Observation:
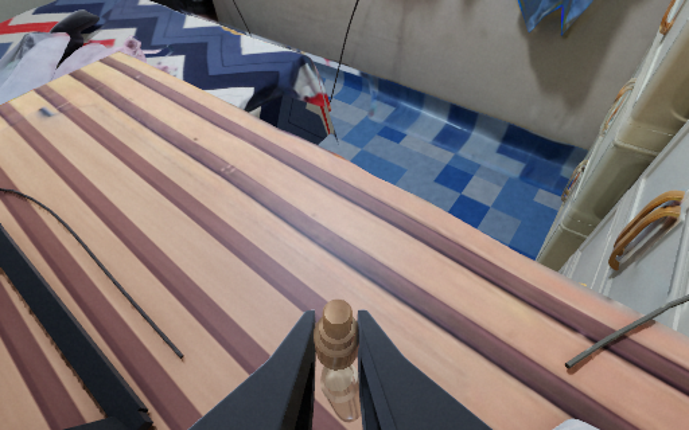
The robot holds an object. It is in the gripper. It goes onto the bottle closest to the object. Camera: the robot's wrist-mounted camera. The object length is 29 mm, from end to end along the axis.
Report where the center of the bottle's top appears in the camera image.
(337, 373)
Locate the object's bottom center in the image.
(337, 347)
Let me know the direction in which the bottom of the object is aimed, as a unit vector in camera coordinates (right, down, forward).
[-0.02, 0.62, 0.78]
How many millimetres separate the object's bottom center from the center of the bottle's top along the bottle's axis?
Can't tell exactly from nearly end-on: probably 0 to 10 mm. A look from the side would help.
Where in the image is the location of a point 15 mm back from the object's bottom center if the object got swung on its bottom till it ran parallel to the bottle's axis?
(332, 332)
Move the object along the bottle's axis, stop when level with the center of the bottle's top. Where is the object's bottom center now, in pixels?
(338, 352)
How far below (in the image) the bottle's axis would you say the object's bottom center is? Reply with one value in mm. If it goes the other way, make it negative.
-6.7
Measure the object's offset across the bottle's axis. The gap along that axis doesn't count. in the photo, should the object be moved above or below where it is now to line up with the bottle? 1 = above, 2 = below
2
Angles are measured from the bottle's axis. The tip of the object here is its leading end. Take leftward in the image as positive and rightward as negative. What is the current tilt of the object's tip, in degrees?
5°
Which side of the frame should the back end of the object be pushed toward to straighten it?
Left
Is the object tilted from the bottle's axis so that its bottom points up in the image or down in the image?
Down
